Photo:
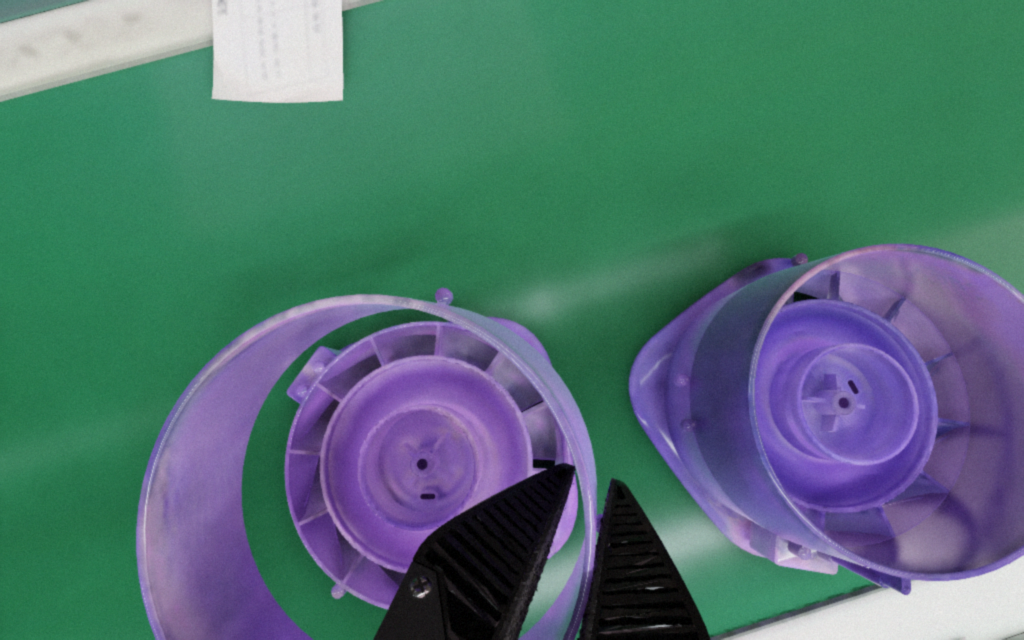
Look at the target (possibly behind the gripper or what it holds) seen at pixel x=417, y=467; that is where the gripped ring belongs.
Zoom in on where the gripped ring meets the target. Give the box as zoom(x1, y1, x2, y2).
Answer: zoom(160, 110, 690, 640)
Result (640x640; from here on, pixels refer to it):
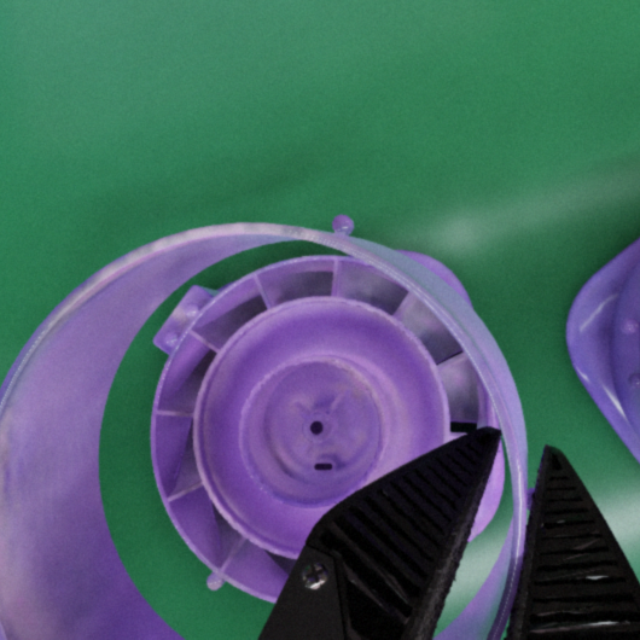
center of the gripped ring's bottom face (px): (303, 452)
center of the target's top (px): (311, 431)
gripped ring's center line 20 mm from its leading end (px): (282, 469)
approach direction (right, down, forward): [0.01, 0.15, 0.99]
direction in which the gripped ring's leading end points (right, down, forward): [0.07, 0.10, 0.99]
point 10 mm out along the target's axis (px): (305, 435)

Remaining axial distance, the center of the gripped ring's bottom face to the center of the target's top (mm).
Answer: Unclear when looking along the axis: about 19 to 42 mm. A look from the side would settle it.
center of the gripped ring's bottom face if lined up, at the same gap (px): (289, 447)
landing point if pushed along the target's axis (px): (323, 435)
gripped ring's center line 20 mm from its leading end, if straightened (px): (287, 465)

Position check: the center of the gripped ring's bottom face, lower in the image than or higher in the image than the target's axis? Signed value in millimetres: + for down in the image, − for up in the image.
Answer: 1.4

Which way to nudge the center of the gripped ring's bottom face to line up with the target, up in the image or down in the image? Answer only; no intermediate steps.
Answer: up

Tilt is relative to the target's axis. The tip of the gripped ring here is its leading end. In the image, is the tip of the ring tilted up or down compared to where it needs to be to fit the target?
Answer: up

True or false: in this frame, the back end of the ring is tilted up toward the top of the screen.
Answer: False

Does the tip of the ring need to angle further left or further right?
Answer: Further left
